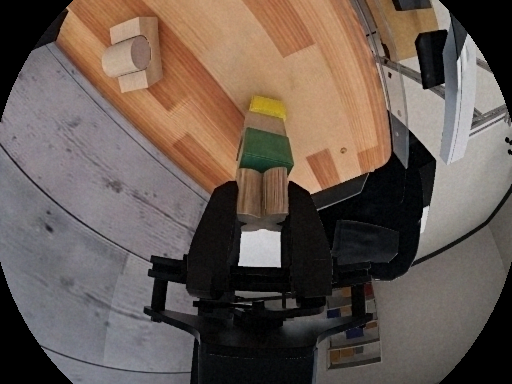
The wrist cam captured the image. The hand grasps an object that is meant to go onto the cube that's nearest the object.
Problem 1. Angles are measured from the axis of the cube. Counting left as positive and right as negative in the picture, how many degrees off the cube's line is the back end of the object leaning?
2°
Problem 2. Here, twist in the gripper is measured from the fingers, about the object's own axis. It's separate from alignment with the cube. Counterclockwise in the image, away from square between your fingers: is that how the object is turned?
Yes
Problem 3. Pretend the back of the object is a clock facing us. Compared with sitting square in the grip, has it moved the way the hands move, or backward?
It has moved backward, 7°.
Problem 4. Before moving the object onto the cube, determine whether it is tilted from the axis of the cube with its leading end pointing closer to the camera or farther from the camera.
Closer
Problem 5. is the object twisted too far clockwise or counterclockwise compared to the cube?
counterclockwise
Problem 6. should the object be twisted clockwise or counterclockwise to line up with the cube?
clockwise
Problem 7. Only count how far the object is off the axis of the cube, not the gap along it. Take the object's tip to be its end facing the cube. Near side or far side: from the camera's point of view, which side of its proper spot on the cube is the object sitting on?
Near side
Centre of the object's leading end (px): [263, 181]
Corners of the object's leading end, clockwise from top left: [236, 167], [286, 166], [286, 192], [244, 193]
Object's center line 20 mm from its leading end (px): [262, 215]
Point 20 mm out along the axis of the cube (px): [262, 206]
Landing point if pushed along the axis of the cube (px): [263, 173]
